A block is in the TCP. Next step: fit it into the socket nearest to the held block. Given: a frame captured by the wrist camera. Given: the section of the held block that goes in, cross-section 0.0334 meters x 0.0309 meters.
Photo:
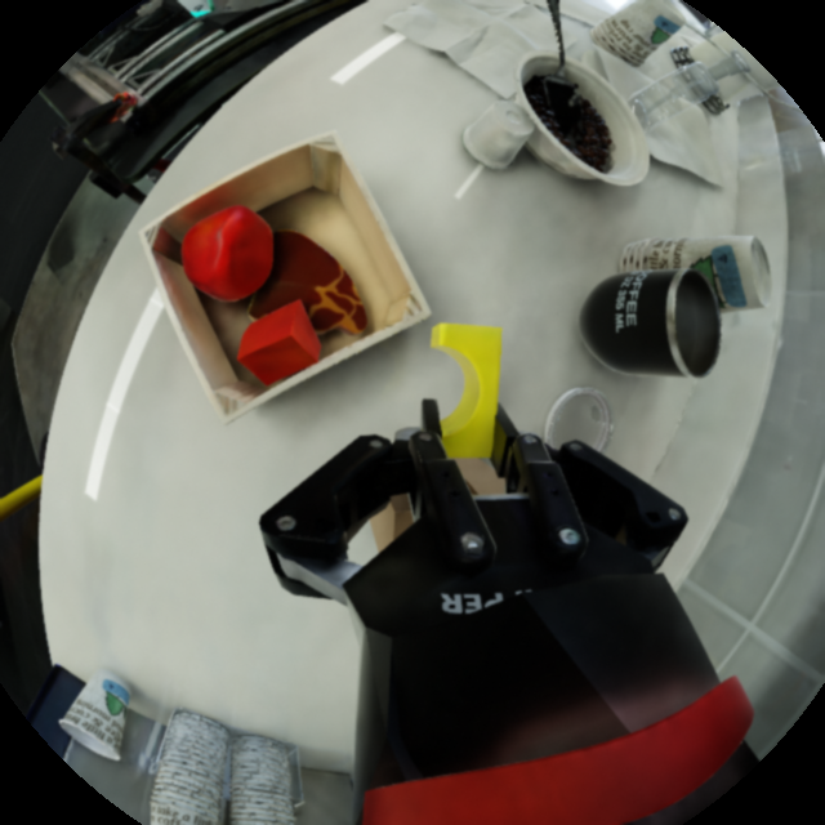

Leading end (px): (459, 449)
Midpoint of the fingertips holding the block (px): (458, 418)
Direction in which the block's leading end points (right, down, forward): [-0.05, 0.99, 0.15]
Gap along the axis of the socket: 27.6 mm
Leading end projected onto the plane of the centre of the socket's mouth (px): (453, 498)
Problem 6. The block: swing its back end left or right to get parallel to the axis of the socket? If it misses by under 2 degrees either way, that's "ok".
ok
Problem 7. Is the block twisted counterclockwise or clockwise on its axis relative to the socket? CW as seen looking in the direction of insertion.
Clockwise
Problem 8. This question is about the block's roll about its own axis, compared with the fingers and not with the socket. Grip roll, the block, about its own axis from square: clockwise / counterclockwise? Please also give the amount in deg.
2 degrees counterclockwise
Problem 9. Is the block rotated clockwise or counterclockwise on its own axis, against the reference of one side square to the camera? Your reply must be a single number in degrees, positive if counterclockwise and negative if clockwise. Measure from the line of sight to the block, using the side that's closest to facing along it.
12
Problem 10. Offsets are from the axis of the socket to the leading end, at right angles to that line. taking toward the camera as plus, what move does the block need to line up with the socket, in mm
-15.0 mm
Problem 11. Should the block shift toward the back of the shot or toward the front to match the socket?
Toward the back
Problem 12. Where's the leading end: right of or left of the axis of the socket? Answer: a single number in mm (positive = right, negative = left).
3.2
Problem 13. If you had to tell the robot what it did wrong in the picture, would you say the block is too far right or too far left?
I'd say it's too far right.
